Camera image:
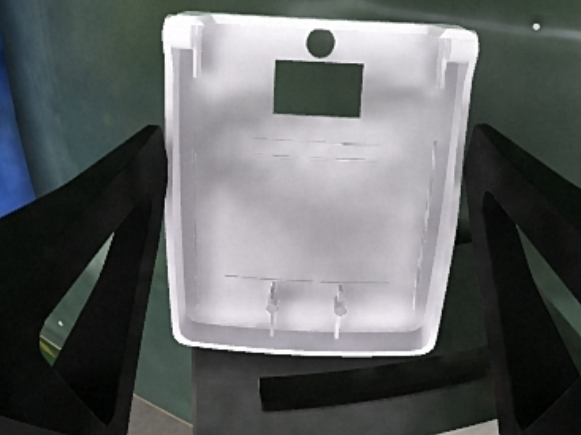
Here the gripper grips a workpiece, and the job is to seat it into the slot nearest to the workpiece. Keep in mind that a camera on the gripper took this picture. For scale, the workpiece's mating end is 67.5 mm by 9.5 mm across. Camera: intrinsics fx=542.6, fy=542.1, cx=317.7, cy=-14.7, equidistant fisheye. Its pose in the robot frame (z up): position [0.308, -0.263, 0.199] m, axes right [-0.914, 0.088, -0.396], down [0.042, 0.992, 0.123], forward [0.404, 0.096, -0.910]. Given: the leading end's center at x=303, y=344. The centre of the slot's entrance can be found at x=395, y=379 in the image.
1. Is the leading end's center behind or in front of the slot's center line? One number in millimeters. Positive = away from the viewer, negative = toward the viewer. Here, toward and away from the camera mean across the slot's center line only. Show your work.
Leading end at x=303, y=344, slot at x=395, y=379
Gap along the axis ≈ 5.0 mm
Pushed straight in, it lands at x=303, y=356
Its miss has a component of 12.9 px away from the viewer
Scale that way ≈ 2.66 px/mm
Offset = 12.9 / 2.66 = 4.8 mm
Answer: 4.8
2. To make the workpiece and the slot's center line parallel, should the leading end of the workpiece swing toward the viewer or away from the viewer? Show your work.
If it were straight, the workpiece would be seen about 43° from end-on
It's seen about 49° from end-on
Its rear end leans 49 - 43 = 6° away from the viewer, so its leading end points toward the viewer
Answer: Away
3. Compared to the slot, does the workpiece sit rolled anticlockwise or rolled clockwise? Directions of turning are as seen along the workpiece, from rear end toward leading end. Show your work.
Across its leading end, its midline runs from x=180, y=333 to x=427, y=344
Matched to the slot, that would run from x=177, y=347 to x=421, y=331
So it's rolled about 10° clockwise
Answer: Clockwise
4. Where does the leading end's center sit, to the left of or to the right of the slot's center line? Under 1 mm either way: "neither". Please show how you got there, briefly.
Leading end at x=303, y=344, slot at x=395, y=379
Gap along the axis ≈ 5.0 mm
Pushed straight in, it lands at x=303, y=356
Its miss has a component of 94.9 px to the left
Scale that way ≈ 3.8 px/mm
Offset = 94.9 / 3.8 = 25.0 mm
Answer: Left
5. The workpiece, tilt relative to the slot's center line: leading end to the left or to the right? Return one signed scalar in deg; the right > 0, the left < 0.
1
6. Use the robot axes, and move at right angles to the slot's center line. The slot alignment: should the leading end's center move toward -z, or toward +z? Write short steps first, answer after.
Move to the right ≈ 25.0 mm, along [-0.95, 0.15, -0.26]
Move away from the viewer ≈ -4.9 mm, along [0.26, -0.04, -0.97]
z: 25.0 × -0.26 + -4.9 × -0.97 = -1.7 mm
Answer: -z
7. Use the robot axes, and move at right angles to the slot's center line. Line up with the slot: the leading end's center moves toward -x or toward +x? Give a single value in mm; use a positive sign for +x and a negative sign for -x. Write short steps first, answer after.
Move to the right ≈ 25.0 mm, along [-0.95, 0.15, -0.26]
Move away from the viewer ≈ -4.9 mm, along [0.26, -0.04, -0.97]
x: 25.0 × -0.95 + -4.9 × 0.26 = -25.0 mm
Answer: -25.0
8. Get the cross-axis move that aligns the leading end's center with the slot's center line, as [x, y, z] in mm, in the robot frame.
[-25.1, 4.0, -1.8]
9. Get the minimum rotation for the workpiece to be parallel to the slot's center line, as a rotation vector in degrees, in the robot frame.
[-5, 1, -3]
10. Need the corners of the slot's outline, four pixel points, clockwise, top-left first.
x=257, y=377, x=503, y=341, x=522, y=368, x=262, y=412
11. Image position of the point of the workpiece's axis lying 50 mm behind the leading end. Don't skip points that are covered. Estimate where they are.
x=313, y=180
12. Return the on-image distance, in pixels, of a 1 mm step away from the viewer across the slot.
2.7
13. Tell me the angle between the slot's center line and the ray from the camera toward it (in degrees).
40°
